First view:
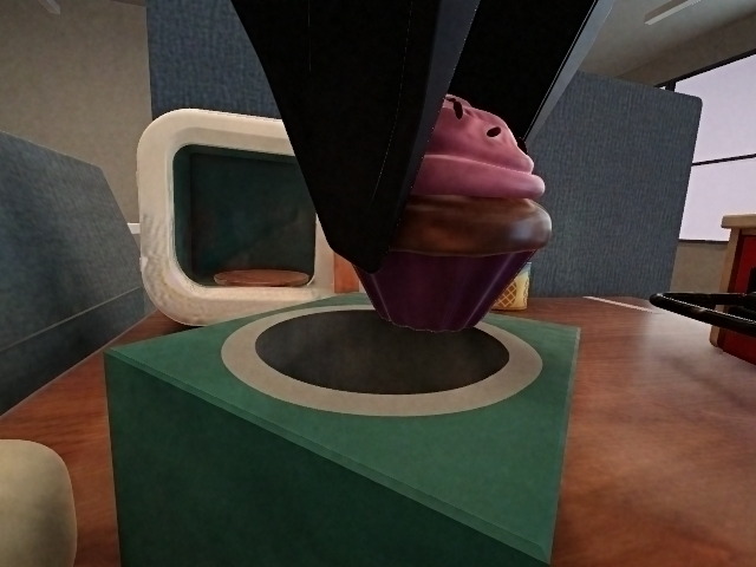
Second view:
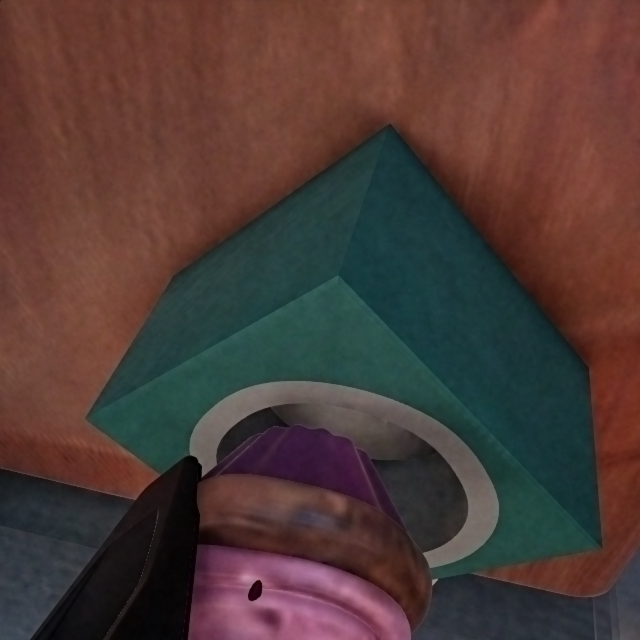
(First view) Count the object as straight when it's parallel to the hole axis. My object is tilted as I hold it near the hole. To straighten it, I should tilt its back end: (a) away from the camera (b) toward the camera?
a
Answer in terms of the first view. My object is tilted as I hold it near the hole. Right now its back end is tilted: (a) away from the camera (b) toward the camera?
b
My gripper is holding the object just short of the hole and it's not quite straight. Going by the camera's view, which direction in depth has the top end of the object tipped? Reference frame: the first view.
Toward the camera
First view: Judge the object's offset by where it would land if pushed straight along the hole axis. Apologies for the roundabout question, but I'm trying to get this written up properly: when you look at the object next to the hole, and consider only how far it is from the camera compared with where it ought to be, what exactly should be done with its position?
Move it closer to the camera
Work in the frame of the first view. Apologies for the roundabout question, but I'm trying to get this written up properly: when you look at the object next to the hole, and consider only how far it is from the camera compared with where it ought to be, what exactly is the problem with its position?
It's too far from the camera
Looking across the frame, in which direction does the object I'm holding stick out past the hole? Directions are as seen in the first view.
To the right.
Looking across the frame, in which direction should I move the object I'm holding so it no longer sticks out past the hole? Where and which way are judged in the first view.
To the left.
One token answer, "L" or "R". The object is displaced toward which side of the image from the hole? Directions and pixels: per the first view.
R
